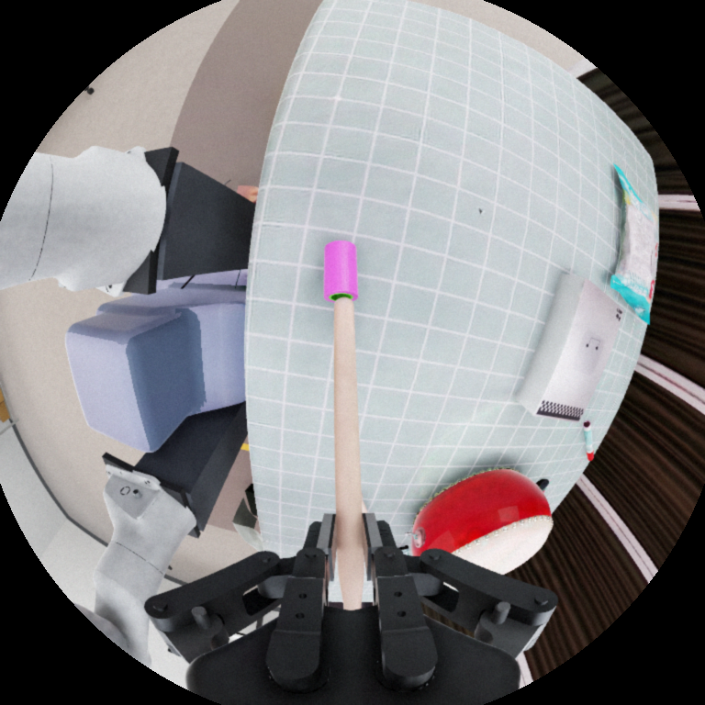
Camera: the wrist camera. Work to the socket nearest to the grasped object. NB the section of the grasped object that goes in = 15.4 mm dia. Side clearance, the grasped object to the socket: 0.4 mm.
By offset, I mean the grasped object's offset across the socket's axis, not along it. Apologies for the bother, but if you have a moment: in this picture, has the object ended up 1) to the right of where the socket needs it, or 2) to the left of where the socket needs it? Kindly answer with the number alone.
1
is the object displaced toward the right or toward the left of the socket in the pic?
toward the right
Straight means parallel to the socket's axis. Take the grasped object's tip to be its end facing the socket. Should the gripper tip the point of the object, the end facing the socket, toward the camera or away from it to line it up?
Toward the camera
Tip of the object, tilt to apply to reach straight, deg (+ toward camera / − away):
20.5°
